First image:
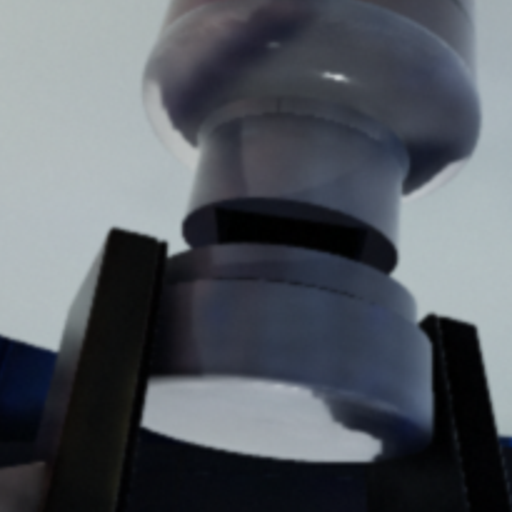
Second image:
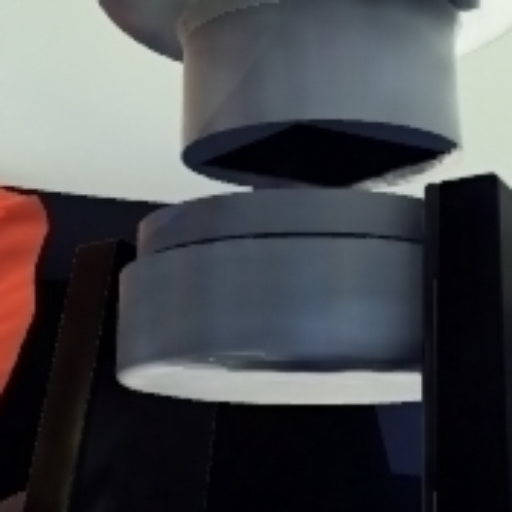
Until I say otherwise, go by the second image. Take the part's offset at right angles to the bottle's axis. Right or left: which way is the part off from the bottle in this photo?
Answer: It's off to the left.

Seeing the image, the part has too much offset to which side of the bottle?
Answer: The left

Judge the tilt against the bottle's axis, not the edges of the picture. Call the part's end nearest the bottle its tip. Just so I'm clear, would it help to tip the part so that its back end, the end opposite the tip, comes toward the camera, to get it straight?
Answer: No

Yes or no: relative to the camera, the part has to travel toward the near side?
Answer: No

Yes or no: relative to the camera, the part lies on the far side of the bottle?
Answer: No

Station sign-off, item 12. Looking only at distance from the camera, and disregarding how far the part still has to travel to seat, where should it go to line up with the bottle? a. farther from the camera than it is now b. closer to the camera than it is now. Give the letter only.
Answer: a
